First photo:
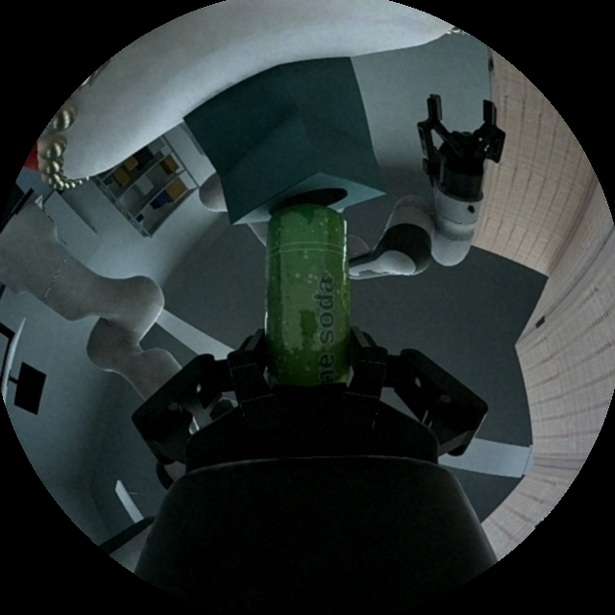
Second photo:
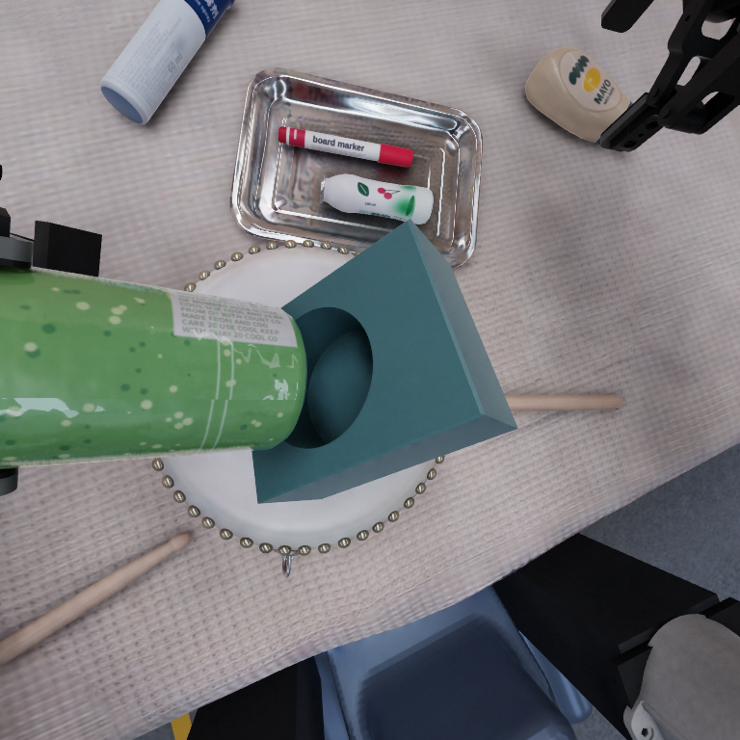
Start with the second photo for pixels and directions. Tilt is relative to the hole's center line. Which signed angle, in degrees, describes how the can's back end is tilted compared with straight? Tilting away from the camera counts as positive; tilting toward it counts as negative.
+17°
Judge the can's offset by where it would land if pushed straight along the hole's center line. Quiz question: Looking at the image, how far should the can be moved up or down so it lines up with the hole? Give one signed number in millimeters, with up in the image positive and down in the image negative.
+5 mm
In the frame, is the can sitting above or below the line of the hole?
Below
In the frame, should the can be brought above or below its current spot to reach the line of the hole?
Above
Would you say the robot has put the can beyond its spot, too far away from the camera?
Yes
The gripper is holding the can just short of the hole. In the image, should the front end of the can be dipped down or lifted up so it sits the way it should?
down
